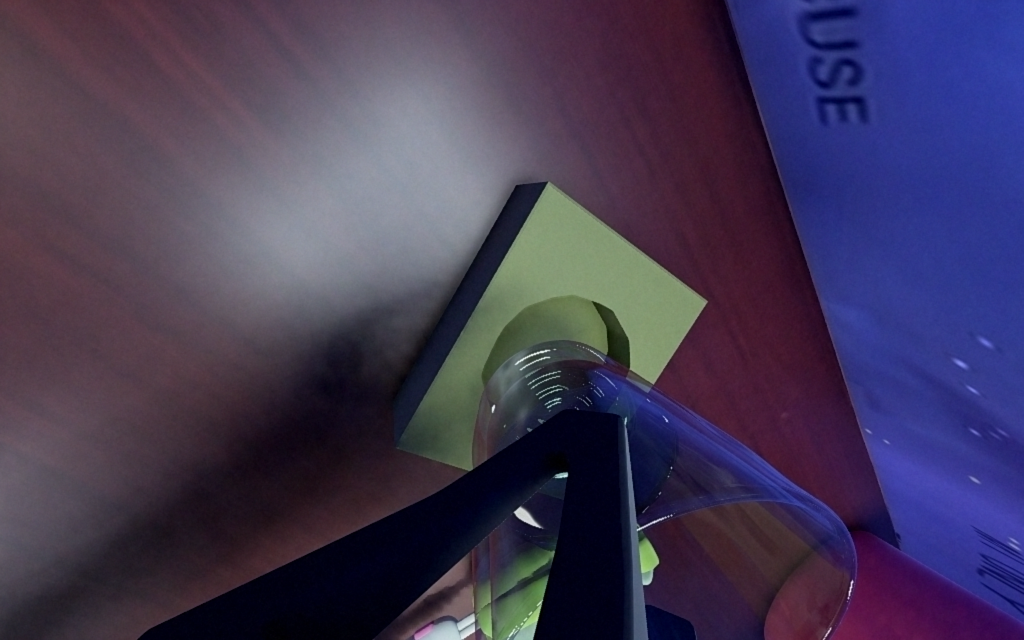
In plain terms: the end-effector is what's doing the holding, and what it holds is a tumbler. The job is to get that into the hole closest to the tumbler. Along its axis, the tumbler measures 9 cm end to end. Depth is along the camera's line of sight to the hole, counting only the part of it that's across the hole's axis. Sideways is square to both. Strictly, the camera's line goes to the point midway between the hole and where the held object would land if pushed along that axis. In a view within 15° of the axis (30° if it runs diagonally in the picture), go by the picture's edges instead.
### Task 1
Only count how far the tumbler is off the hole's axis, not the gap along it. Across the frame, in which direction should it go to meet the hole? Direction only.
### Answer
right

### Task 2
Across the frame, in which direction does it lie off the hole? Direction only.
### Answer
left

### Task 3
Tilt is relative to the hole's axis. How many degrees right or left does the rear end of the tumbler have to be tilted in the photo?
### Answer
6° right.

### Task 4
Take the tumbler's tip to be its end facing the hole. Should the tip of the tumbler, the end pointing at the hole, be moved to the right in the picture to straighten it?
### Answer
No

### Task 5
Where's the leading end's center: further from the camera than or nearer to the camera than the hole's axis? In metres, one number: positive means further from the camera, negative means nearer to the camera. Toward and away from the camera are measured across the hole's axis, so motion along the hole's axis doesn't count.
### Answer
0.0049

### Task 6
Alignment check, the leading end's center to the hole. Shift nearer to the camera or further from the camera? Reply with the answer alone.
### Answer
nearer
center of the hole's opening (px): (560,371)
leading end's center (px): (550,405)
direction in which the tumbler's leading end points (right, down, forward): [-0.20, -0.34, 0.92]
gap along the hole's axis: 0.0066 m
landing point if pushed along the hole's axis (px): (544,398)
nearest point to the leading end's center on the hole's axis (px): (567,378)
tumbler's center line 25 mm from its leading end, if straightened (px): (578,440)
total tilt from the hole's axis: 7°
